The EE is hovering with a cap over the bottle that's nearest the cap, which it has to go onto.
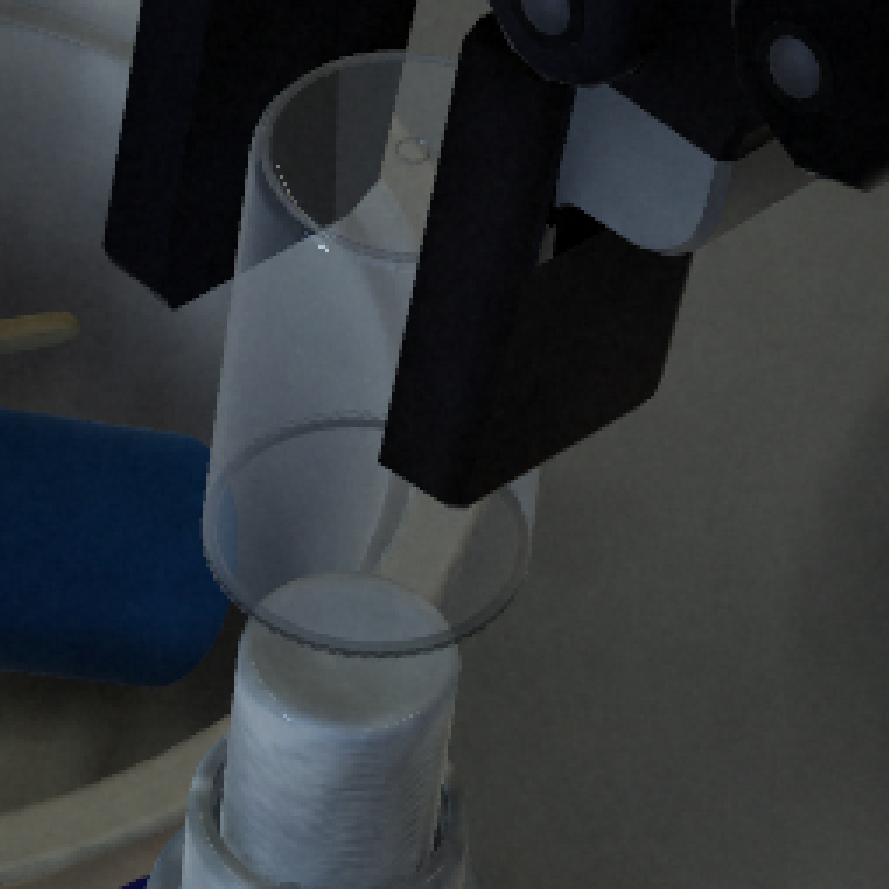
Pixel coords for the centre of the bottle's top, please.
[350, 646]

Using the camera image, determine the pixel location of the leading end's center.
[366, 536]

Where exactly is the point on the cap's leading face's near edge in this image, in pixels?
[353, 657]

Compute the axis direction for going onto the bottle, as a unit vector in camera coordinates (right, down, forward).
[-0.05, 0.68, 0.73]

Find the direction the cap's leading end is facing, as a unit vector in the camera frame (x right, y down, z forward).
[-0.06, 0.67, 0.74]

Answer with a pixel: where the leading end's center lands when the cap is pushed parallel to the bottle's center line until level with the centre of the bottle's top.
[350, 678]

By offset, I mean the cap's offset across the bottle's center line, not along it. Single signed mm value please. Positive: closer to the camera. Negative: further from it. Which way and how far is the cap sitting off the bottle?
3.1

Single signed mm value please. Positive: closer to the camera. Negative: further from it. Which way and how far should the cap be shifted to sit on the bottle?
-3.1

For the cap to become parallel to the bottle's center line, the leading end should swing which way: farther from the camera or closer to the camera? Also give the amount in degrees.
0 degrees

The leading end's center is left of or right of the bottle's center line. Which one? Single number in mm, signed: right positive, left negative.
0.3

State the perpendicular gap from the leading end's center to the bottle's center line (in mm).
3.1
